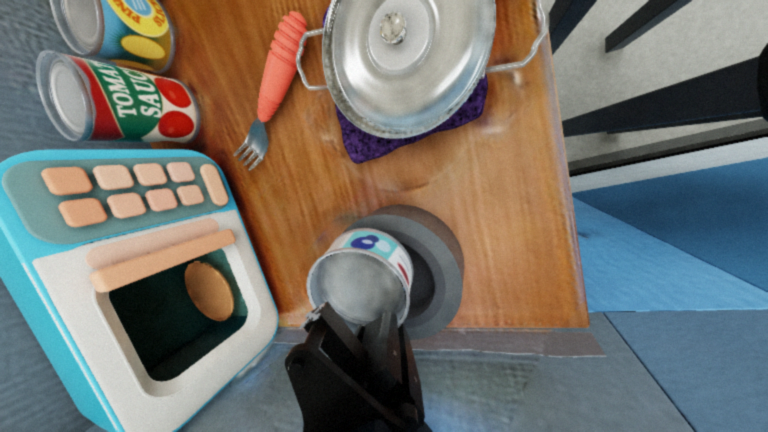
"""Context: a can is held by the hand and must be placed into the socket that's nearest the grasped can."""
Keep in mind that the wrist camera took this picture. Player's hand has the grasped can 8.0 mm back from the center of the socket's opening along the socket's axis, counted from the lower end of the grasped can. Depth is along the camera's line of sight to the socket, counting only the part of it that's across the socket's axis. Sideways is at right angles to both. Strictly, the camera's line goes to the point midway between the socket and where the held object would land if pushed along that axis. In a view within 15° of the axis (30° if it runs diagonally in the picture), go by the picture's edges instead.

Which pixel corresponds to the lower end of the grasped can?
[369, 268]
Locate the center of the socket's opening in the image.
[390, 281]
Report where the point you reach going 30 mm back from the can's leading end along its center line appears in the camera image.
[357, 294]
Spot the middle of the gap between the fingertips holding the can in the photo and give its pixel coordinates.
[382, 326]
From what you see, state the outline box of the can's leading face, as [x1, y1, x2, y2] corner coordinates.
[327, 227, 413, 305]
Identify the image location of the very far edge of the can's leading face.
[348, 296]
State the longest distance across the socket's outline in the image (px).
90 px
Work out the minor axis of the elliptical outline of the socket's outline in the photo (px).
73 px
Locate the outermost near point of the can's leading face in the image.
[392, 236]
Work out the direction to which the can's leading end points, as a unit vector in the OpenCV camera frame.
[0.19, -0.33, 0.92]
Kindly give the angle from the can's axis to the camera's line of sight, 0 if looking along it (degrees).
35 degrees
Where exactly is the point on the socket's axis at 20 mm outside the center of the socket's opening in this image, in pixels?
[380, 295]
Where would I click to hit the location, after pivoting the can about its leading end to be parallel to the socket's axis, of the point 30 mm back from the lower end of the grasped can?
[349, 290]
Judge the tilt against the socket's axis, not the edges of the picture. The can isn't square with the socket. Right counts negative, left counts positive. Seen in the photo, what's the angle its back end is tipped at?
-10°
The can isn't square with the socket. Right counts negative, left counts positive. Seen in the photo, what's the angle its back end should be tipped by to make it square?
10°
